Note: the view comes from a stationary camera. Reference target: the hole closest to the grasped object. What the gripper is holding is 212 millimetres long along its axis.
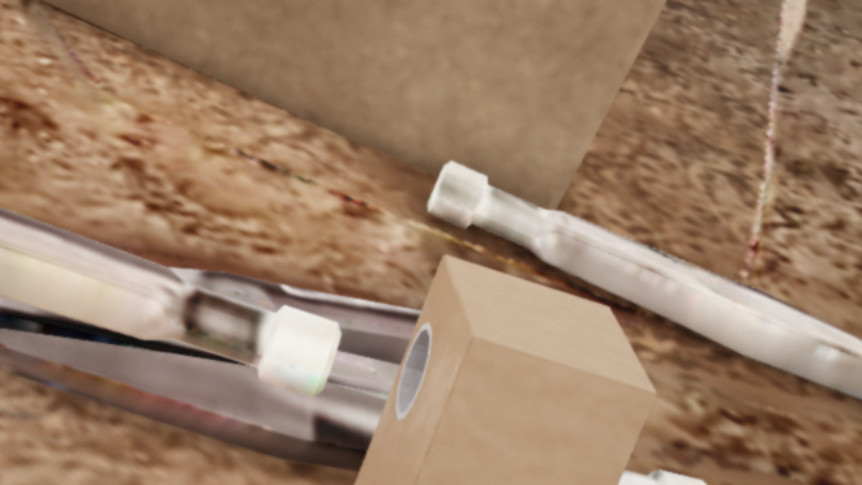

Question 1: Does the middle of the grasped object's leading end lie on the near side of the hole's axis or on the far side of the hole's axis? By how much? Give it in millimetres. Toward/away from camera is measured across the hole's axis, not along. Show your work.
Leading end at (331, 362), hole at (413, 370)
Gap along the axis ≈ 20.0 mm
Pushed straight in, it lands at (404, 384)
Its miss has a component of 4.4 px to the far side
Scale that way ≈ 0.84 px/mm
Offset = 4.4 / 0.84 = 5.2 mm
Answer: 5.2 mm to the far side
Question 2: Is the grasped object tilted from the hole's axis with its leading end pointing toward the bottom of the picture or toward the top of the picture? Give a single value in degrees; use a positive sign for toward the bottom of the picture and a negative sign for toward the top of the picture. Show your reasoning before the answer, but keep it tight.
Leading end at (331, 362)
50 mm back along its center line: (144, 300)
If it were straight, that would be at (143, 305)
The difference has a component of 5.0 px toward the top of the picture
At about 3.97 px/mm, that's 5.0 / 3.97 = 1.3 mm
Its back end leans asin(1.3 / 50) = 1° that way, so its leading end points toward the bottom of the picture
Answer: 1
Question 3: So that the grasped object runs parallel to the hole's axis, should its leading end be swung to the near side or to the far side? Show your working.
If it were straight, the grasped object would be seen about 80° from end-on
It's seen about 87° from end-on
Its back end leans 87 - 80 = 7° to the far side, so its leading end points to the near side
Answer: Far side
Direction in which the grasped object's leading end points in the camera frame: [0.95, 0.32, 0.07]
